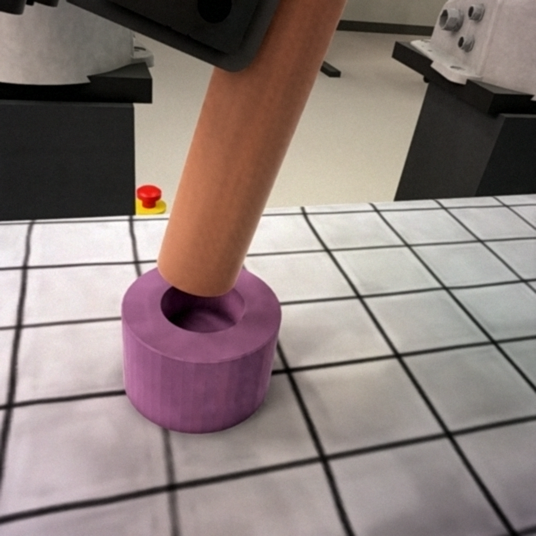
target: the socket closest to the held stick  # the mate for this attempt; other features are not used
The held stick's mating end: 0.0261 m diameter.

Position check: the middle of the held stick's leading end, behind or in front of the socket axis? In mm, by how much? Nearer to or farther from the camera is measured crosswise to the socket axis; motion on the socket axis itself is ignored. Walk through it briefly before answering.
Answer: Lower end at (195, 274), socket at (203, 304)
Gap along the axis ≈ 9.6 mm
Pushed straight in, it lands at (194, 297)
Its miss has a component of 5.7 px away from the viewer
Scale that way ≈ 1.91 px/mm
Offset = 5.7 / 1.91 = 3.0 mm
=> 3.0 mm behind
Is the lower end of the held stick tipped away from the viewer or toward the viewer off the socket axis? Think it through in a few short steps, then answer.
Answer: If it were straight, the held stick would be seen about 54° from end-on
It's seen about 59° from end-on
Its tail end leans 59 - 54 = 5° away from the viewer, so its lower end points toward the viewer
=> Toward
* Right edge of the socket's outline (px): (245, 306)
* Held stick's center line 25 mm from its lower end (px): (218, 207)
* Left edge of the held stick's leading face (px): (156, 264)
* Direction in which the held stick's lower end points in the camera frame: [-0.34, 0.81, 0.47]
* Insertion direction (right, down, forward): [-0.13, 0.81, 0.57]
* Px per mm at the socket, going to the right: 3.1
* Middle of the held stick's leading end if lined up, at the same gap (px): (205, 280)
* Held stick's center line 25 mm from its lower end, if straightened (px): (199, 206)
